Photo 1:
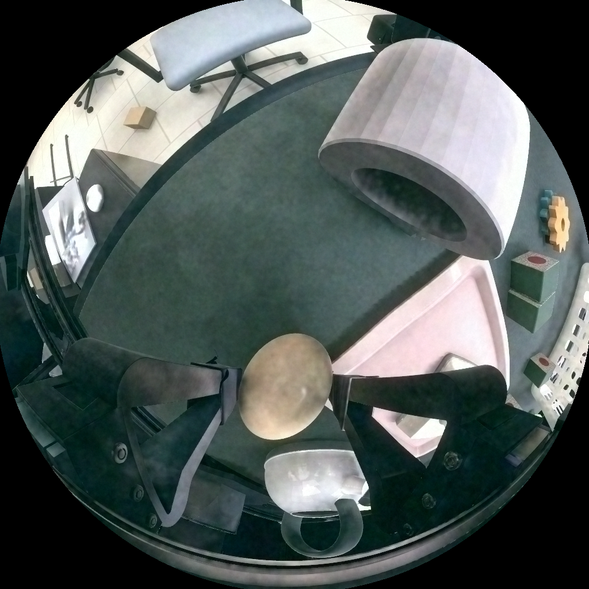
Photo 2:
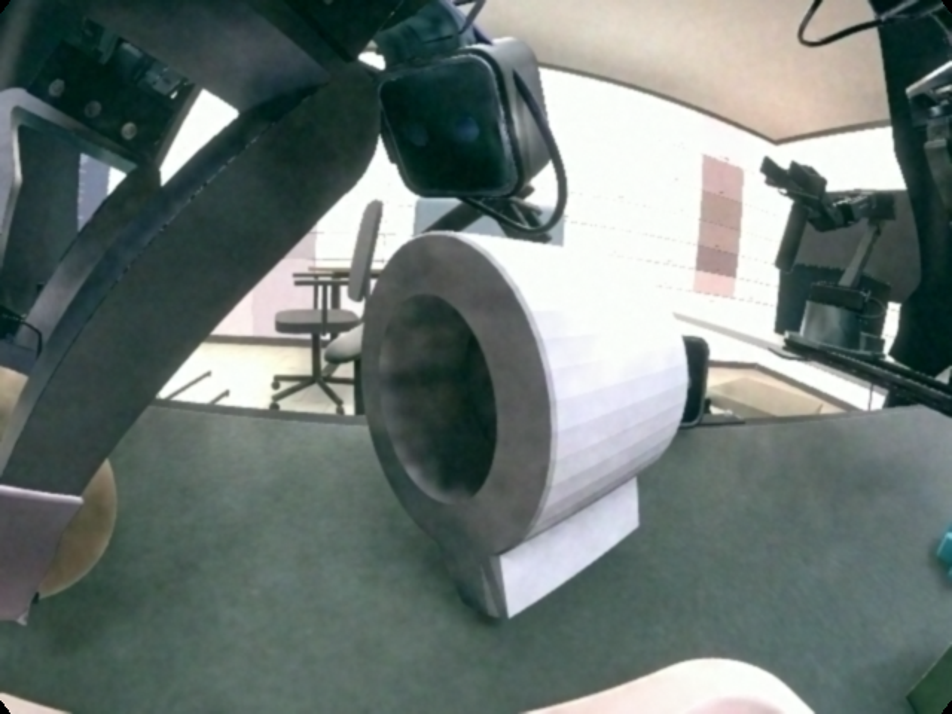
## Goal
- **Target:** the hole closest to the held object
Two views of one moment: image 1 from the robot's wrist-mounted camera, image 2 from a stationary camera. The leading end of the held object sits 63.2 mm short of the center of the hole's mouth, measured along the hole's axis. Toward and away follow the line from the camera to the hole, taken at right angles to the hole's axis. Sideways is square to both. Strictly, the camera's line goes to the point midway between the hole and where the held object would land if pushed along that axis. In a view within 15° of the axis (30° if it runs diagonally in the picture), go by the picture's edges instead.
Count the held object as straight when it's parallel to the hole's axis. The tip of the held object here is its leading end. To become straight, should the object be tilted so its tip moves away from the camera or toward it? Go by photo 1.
It should be tilted so its tip moves toward the camera.

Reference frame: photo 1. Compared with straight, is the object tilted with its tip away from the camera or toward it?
It's tilted with its tip away from the camera.

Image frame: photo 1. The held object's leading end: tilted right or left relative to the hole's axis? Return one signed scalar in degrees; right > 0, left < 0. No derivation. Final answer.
-4.7

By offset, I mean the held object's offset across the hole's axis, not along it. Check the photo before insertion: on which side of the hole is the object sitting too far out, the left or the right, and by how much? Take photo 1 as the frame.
The left, 7 mm

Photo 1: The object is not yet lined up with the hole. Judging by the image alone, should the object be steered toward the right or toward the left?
Toward the right

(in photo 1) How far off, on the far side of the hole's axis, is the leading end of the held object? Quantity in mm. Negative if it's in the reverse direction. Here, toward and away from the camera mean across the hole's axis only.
9

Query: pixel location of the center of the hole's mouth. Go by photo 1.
[408, 206]

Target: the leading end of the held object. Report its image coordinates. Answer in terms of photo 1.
[311, 338]

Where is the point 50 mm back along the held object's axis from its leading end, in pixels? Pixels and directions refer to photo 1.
[267, 417]

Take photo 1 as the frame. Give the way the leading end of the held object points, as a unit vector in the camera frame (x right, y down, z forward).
[0.43, -0.90, -0.12]

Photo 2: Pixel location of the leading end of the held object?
[115, 498]

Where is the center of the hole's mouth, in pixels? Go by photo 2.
[425, 401]

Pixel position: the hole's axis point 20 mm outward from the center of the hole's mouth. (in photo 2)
[332, 417]

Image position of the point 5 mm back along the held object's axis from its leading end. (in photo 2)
[91, 496]

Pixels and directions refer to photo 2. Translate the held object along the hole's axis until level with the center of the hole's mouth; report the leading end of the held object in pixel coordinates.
[414, 441]

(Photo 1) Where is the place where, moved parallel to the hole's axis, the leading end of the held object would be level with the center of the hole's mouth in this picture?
[387, 203]

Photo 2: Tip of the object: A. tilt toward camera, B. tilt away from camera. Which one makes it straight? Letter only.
A

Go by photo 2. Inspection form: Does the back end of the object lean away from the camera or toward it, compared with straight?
The back end leans 6.4° toward the camera.

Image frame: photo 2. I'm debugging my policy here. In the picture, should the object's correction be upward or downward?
Upward
